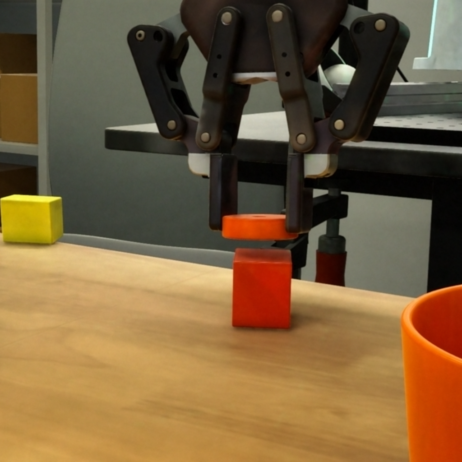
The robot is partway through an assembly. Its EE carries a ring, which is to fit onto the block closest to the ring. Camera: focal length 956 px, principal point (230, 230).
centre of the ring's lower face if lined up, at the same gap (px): (263, 236)
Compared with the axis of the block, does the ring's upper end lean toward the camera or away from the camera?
away
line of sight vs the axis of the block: 78°
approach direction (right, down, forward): [-0.03, 0.98, 0.19]
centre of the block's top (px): (262, 254)
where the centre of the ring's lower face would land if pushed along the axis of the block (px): (259, 255)
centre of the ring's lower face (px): (260, 237)
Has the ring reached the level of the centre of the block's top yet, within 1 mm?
no
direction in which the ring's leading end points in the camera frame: [-0.01, 1.00, 0.08]
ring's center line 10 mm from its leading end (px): (260, 216)
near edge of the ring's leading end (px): (259, 240)
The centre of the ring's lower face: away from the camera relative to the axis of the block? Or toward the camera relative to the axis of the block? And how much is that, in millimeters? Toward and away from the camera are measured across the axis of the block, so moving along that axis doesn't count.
Unclear from this view: somewhere between 7.0 mm toward and 3.0 mm away. I'd look again from closer, or from another side.
